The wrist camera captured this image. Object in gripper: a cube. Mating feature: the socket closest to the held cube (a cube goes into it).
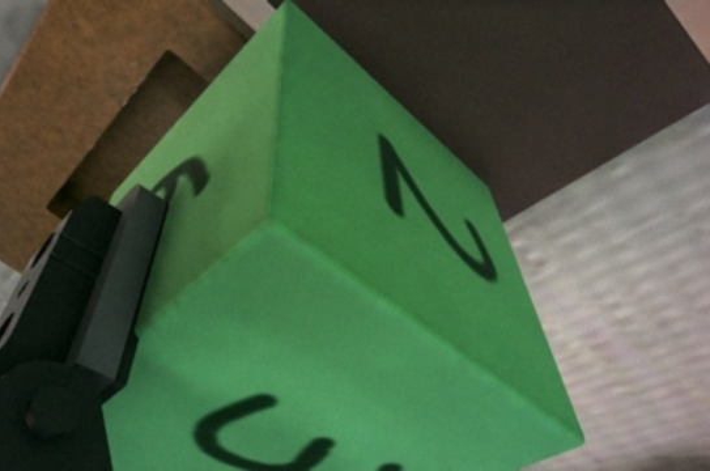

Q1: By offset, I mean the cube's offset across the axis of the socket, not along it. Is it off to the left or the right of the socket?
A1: right
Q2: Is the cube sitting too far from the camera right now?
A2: No
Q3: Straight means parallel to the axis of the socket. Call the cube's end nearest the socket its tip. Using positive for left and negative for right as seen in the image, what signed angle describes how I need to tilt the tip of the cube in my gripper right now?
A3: -8.1°
